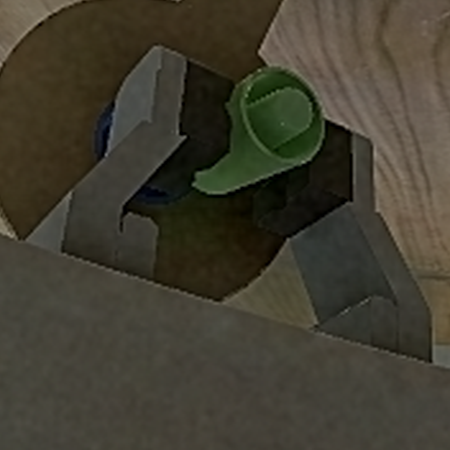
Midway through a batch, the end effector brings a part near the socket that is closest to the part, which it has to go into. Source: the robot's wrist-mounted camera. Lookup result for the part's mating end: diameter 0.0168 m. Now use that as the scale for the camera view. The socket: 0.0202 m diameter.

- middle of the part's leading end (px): (210, 154)
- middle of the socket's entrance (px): (152, 145)
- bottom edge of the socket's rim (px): (151, 196)
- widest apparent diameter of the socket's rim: 105 px
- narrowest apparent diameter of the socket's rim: 95 px
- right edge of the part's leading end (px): (245, 161)
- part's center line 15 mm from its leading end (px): (254, 130)
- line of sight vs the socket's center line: 24°
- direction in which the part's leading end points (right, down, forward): [-0.54, 0.29, 0.79]
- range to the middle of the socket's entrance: 16.8 cm
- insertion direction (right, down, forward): [-0.39, 0.28, 0.88]
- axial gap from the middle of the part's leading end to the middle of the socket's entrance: 6 mm
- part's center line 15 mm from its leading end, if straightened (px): (242, 130)
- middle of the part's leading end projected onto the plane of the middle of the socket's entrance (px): (198, 163)
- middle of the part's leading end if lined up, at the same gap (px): (163, 136)
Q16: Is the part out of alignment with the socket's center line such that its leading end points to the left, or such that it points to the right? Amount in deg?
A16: 10° left
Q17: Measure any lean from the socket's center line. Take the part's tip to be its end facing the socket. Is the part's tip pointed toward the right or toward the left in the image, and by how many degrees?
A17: Toward the left, 10°
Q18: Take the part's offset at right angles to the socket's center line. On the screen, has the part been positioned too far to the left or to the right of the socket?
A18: It has been positioned too far to the right.
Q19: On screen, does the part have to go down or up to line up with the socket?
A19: Up
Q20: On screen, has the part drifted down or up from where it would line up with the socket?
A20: Down
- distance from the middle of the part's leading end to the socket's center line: 10 mm
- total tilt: 10°
